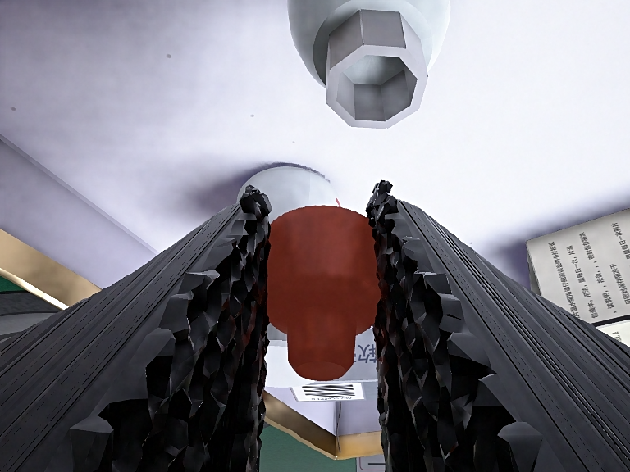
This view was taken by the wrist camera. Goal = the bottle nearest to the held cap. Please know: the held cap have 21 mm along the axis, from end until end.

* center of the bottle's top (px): [375, 90]
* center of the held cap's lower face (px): [322, 244]

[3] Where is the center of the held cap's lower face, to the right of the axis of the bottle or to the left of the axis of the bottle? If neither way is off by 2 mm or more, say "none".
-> left
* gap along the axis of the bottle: 11.4 mm
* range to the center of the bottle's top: 7.3 cm

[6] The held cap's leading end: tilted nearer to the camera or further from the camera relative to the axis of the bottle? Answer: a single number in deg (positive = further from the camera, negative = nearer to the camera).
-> -1
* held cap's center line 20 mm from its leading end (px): [320, 364]
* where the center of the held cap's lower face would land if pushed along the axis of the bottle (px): [323, 191]
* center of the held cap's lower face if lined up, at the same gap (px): [380, 145]

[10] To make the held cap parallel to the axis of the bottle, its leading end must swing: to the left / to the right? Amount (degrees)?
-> 0°

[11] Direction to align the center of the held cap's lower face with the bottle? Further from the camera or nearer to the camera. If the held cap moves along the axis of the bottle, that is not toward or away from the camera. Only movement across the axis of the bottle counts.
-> nearer
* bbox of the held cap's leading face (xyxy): [262, 204, 382, 276]
